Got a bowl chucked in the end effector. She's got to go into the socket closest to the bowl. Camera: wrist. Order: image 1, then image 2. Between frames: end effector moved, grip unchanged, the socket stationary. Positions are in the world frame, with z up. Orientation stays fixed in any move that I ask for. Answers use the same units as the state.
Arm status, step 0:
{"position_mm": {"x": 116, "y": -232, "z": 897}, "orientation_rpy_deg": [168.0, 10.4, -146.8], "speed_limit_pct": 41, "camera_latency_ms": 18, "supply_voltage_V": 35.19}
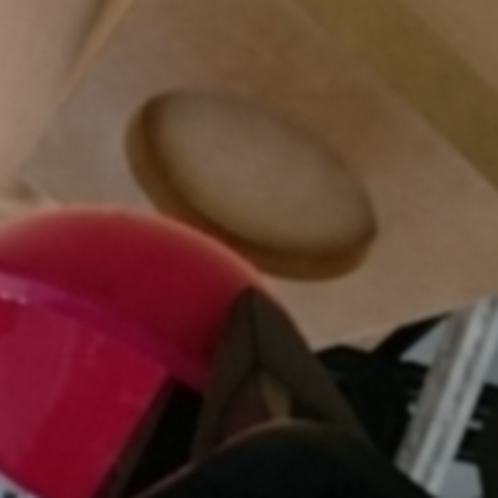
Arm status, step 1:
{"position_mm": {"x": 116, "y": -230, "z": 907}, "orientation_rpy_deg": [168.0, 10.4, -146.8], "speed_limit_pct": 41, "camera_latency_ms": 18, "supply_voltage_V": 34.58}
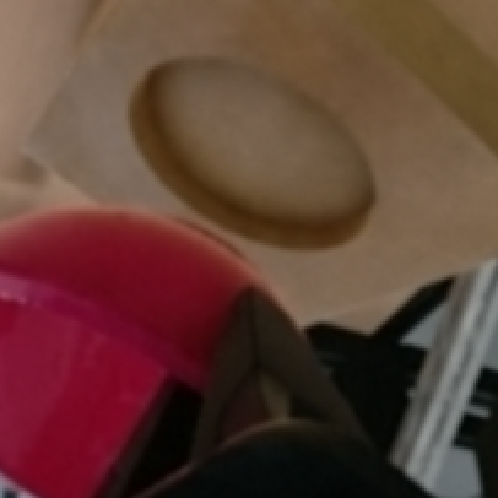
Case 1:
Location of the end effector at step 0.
{"x": 116, "y": -232, "z": 897}
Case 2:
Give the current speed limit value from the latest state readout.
41%
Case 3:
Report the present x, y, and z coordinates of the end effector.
{"x": 116, "y": -230, "z": 907}
